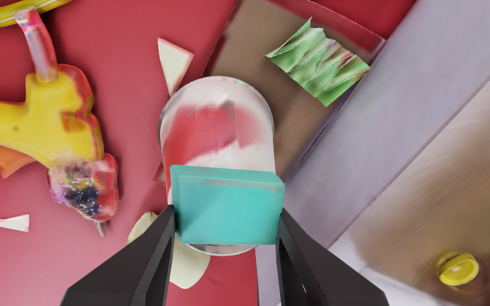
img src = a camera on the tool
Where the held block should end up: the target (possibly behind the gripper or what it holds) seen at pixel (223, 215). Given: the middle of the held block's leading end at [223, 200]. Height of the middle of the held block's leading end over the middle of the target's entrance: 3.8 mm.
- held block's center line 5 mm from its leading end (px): [223, 208]
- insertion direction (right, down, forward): [-0.04, -0.51, 0.86]
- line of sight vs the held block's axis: 40°
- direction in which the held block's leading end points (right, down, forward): [-0.05, -0.55, 0.83]
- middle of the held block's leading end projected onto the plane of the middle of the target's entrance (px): [223, 195]

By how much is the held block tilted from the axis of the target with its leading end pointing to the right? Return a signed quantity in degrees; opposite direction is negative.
-1

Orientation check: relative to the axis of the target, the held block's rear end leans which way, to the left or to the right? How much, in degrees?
1° right

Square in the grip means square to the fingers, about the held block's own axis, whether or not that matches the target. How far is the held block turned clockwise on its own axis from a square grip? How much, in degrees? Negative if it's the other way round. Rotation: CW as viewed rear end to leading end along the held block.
0

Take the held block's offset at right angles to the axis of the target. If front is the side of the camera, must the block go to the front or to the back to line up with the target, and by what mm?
To the back, 12 mm.

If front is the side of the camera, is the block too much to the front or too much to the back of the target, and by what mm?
Too much to the front, 12 mm.

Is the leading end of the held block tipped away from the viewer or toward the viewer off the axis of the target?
toward

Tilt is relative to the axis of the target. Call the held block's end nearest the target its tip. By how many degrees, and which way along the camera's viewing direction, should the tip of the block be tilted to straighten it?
3° away from the camera
